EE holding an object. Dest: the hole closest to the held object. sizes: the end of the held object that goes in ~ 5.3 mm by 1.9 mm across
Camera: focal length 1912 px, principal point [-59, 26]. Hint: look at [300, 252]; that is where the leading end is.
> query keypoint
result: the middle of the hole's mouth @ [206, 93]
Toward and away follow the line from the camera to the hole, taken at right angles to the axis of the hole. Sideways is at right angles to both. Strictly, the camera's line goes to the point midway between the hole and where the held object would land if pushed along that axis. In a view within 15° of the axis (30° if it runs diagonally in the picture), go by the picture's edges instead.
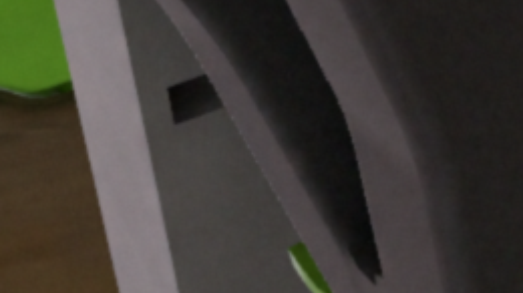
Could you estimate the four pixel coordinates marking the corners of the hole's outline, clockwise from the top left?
[166, 87], [238, 62], [245, 99], [174, 125]

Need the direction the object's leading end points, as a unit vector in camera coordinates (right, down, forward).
[-0.36, -0.24, 0.90]

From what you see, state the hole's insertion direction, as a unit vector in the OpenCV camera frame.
[-0.29, -0.36, 0.89]

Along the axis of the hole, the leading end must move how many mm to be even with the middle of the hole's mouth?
22.3 mm

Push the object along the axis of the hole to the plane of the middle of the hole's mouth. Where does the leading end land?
[195, 146]

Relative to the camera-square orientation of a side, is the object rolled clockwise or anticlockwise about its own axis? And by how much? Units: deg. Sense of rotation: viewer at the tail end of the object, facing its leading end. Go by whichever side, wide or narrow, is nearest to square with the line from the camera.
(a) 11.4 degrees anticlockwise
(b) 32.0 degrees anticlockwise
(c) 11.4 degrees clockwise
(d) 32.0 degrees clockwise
d

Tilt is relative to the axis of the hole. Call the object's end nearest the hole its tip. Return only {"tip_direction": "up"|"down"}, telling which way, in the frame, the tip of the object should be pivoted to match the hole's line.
{"tip_direction": "up"}
